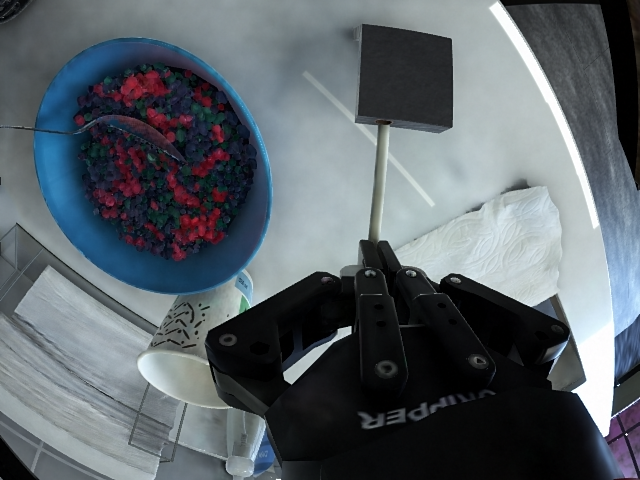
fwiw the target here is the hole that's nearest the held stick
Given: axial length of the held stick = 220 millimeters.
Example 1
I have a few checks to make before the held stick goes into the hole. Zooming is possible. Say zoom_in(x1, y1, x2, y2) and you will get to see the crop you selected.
zoom_in(340, 90, 440, 190)
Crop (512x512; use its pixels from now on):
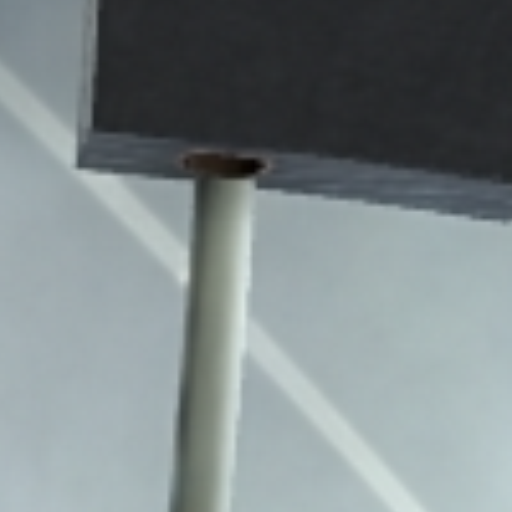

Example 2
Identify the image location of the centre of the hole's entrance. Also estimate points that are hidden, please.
(224, 163)

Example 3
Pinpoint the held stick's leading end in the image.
(225, 174)

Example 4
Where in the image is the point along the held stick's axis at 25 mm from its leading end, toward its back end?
(205, 428)

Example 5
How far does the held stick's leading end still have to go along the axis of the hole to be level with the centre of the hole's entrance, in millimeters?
0.6 mm

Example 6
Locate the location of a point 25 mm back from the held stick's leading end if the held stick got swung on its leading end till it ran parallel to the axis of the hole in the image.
(209, 433)

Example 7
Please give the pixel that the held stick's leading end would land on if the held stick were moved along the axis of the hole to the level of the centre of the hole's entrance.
(225, 168)

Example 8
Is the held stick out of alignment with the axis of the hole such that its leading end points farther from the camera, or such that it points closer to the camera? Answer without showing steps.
closer

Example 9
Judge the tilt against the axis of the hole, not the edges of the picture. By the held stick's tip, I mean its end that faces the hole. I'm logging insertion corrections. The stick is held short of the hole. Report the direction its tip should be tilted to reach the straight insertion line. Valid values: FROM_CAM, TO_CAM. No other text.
FROM_CAM

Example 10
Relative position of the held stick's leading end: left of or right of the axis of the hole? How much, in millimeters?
right, 0.2 mm

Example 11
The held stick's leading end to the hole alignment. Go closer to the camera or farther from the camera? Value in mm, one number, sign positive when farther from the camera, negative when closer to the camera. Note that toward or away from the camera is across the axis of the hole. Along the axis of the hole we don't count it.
-1.8

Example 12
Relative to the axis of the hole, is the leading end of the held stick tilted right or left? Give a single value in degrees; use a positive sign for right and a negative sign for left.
1

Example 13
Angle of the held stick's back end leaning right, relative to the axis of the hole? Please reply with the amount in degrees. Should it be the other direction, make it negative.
-1
